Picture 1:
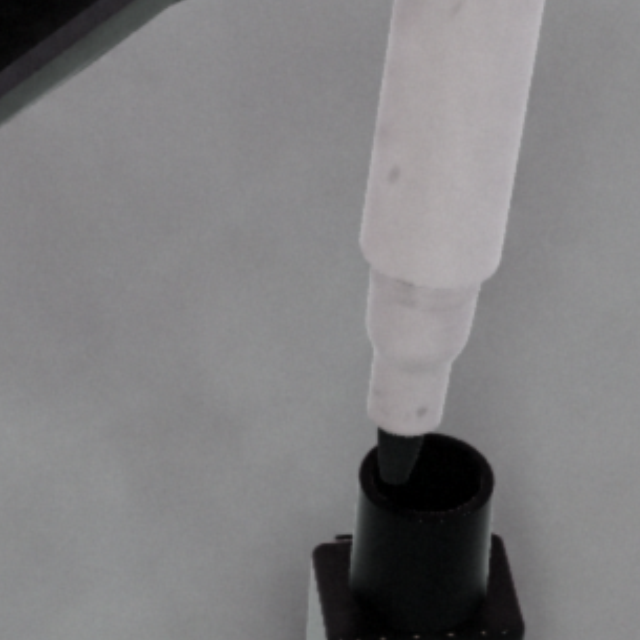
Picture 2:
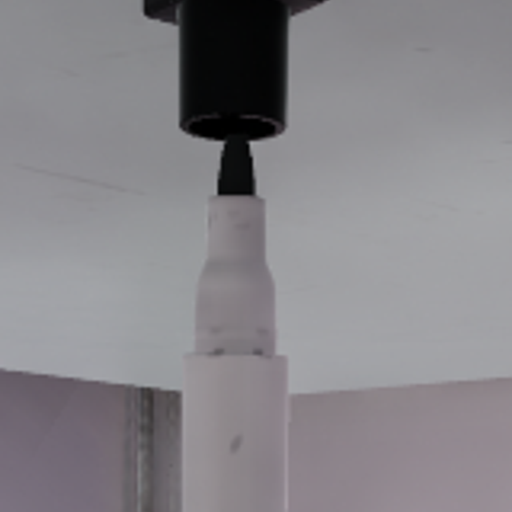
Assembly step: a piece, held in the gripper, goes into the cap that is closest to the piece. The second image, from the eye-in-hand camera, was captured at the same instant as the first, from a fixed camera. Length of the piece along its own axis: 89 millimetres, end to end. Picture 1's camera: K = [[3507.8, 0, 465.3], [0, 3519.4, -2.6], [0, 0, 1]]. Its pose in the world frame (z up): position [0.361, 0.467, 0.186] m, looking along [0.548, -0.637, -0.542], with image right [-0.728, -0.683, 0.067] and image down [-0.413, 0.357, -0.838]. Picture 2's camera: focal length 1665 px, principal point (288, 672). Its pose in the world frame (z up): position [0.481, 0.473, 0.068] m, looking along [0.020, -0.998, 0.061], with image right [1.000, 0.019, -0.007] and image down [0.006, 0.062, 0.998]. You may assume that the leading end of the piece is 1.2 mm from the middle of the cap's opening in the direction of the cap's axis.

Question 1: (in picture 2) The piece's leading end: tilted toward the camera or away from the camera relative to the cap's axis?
toward
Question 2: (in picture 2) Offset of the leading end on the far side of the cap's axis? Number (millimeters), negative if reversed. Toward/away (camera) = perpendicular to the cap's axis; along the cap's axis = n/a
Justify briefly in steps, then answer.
Picture 2: leading end at (236, 133), cap at (232, 128)
Picture 1: leading end at (393, 479), cap at (426, 475)
Let g be the gap along the axis, d the offset away from picture 2's camera, and s the offset to the right in picture 2
s ≈ 0.3 mm
In picture 2 it looks 0.4 mm out along the axis: 0.97 g + 0.25 d = 0.4
In picture 1 it looks -2.2 mm across the axis (right is positive): 0.66 d - 0.75 s = -2.2
Solving: g = 1.2 mm, d = -3.0 mm
Answer: -3.0
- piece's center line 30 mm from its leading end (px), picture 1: (454, 92)
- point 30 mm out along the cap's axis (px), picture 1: (456, 108)
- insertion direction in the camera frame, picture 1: [-0.07, 0.84, 0.54]
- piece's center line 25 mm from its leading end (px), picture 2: (234, 436)
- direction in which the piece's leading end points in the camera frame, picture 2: [0.01, -0.99, -0.16]
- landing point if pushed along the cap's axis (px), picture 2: (236, 119)
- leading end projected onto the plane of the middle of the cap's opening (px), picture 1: (392, 492)
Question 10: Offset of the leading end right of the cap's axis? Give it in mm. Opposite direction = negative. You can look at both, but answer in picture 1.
-2.2
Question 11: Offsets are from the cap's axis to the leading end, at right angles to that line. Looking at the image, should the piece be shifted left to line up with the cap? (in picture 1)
No
